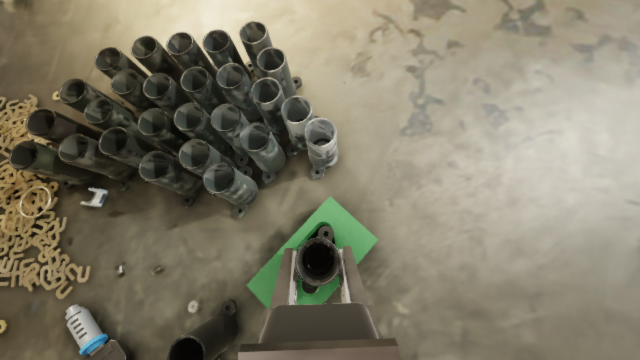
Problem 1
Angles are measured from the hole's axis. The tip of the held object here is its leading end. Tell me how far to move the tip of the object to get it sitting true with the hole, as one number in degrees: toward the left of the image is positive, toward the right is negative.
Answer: -4°
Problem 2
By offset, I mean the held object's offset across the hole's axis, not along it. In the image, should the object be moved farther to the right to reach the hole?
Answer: No
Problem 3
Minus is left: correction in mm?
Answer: -1.6 mm
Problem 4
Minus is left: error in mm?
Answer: 1.6 mm
